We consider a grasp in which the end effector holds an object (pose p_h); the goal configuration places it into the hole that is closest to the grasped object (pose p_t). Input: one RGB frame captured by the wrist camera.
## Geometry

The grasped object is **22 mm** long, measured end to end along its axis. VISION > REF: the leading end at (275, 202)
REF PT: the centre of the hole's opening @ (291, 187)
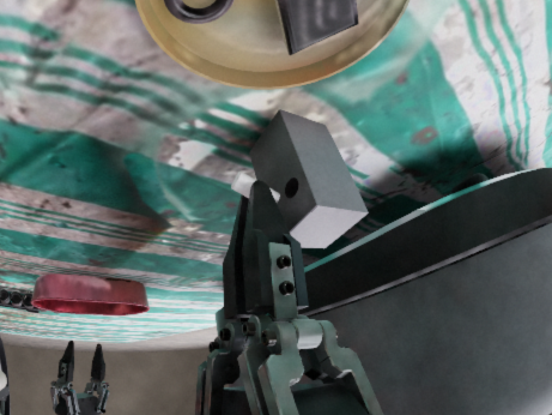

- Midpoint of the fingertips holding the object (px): (254, 184)
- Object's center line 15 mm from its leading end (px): (247, 187)
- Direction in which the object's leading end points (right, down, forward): [0.86, 0.44, 0.25]
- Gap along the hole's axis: 10 mm
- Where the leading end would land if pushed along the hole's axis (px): (292, 204)
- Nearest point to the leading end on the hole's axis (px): (274, 184)
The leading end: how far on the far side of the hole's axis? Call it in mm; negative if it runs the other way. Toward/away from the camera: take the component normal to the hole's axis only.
-3
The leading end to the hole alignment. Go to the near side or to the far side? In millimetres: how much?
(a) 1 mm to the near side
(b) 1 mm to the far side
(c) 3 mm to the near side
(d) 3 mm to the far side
d
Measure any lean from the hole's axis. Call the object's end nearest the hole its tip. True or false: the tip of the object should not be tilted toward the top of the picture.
False
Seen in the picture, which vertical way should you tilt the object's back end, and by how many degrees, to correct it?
Down, 18.2°
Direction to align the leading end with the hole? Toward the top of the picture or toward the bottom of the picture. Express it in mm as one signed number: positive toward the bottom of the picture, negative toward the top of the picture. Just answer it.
-8
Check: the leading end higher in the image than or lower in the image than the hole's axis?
Lower
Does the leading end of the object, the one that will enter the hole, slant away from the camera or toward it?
toward
